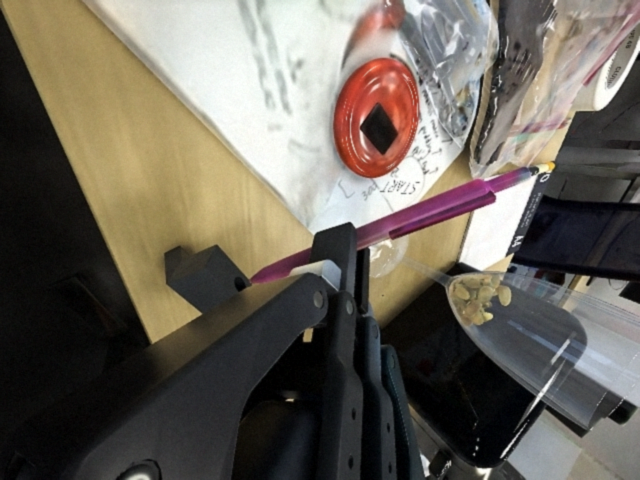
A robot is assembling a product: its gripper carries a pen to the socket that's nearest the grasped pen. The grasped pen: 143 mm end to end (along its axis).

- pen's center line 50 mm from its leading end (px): [318, 254]
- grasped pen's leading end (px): [250, 281]
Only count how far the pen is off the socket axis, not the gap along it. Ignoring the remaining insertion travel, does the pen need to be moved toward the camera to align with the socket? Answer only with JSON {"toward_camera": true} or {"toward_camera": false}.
{"toward_camera": false}
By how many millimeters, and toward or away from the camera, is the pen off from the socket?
8.2 mm toward the camera.
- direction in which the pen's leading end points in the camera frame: [-0.85, 0.35, 0.40]
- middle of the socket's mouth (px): [240, 284]
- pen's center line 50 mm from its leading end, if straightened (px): [324, 252]
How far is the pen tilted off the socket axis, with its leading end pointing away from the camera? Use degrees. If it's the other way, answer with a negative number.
+12
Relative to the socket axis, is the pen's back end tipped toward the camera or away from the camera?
toward
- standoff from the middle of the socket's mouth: 12.6 mm
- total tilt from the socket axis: 12 degrees
